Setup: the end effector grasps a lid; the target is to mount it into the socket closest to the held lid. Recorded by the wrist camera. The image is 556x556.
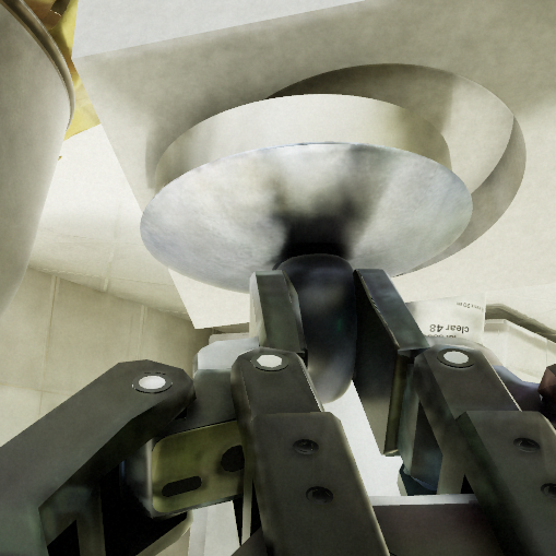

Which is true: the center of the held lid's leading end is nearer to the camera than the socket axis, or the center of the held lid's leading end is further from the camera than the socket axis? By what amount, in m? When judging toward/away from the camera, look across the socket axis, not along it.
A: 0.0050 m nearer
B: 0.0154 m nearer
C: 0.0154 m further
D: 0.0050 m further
B

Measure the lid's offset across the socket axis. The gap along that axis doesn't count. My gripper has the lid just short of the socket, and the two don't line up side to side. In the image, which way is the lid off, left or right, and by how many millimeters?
Left, 13.9 mm

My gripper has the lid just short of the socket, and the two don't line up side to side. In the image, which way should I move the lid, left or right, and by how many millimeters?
Right, 13.9 mm

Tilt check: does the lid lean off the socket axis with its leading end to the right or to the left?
right

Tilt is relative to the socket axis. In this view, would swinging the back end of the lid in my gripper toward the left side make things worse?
Yes

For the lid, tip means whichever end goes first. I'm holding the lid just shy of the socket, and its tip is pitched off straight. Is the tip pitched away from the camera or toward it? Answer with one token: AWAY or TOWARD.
TOWARD

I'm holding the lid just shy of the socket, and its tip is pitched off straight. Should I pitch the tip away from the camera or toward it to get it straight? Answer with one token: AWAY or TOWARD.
AWAY

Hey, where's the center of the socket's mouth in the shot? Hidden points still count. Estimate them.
[359, 192]

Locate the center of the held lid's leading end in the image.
[299, 181]

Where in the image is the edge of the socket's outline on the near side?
[351, 66]

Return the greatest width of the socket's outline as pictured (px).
327 px

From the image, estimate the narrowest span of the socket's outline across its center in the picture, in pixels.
215 px

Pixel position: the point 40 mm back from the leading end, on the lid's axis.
[309, 344]

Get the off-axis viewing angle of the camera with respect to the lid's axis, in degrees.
61.1 degrees

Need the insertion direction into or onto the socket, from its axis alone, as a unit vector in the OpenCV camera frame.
[0.00, -0.86, 0.51]

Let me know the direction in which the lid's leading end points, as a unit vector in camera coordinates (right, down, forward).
[-0.02, -0.95, 0.30]

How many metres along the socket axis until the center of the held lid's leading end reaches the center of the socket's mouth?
0.0077 m

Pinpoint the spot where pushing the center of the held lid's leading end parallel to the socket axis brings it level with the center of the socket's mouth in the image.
[297, 156]

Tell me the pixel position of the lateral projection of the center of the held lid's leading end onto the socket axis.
[362, 215]

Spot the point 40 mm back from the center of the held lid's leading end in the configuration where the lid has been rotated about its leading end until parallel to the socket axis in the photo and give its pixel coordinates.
[311, 326]
